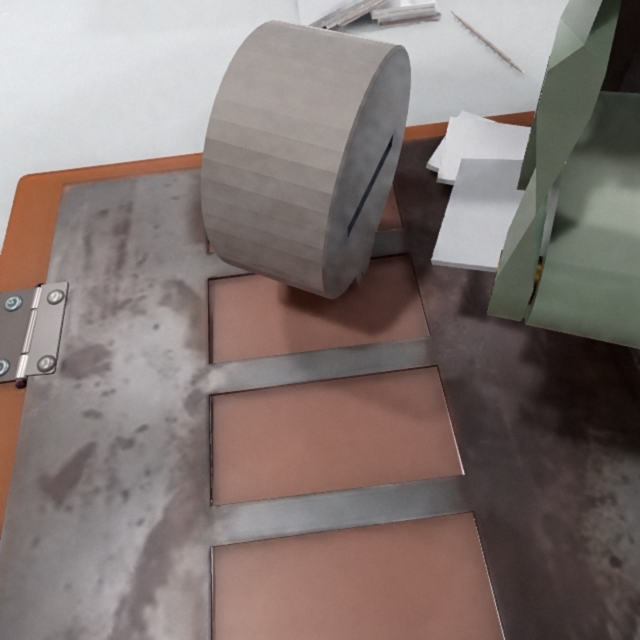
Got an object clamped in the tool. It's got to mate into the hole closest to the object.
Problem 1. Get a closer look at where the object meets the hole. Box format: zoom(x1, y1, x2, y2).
zoom(290, 100, 560, 370)
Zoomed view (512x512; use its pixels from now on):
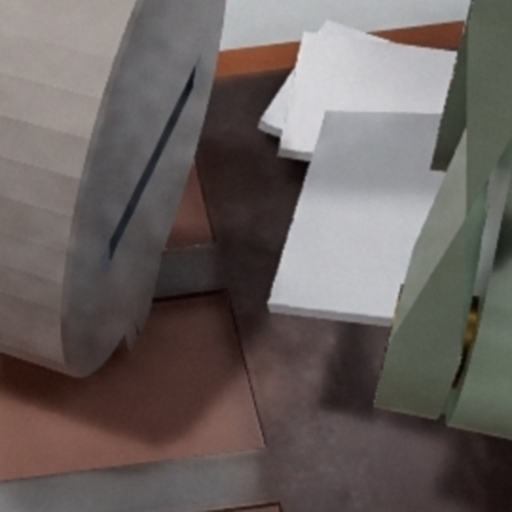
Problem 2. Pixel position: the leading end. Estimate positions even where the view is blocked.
(298, 207)
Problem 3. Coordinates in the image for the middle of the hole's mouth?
(154, 159)
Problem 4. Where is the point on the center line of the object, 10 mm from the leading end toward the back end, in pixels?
(369, 212)
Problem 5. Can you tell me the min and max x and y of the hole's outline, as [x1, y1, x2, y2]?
[109, 63, 195, 262]
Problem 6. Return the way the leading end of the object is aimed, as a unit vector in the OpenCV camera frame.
[-0.89, -0.17, 0.43]
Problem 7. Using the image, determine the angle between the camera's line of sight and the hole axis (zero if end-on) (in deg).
78 degrees
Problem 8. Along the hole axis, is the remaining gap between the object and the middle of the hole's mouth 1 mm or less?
no
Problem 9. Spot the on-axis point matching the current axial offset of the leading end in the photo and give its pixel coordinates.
(300, 199)
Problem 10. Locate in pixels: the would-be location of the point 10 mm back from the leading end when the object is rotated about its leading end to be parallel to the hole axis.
(366, 225)
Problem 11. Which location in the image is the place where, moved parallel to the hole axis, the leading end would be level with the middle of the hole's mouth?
(153, 166)
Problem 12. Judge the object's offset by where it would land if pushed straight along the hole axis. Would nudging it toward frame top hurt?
No
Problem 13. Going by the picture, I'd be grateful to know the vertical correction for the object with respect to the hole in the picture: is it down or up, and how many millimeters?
Up, 1 mm
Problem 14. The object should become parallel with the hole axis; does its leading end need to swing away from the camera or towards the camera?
towards
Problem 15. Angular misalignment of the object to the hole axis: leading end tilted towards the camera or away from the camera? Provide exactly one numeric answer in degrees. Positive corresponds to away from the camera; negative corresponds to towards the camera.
10
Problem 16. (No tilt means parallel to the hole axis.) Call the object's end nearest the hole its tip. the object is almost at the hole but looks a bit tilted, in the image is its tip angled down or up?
its tip is angled down.
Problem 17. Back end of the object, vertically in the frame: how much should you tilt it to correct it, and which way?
11°, down
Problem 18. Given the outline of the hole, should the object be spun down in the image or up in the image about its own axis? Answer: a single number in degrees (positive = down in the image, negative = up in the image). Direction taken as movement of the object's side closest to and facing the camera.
-6
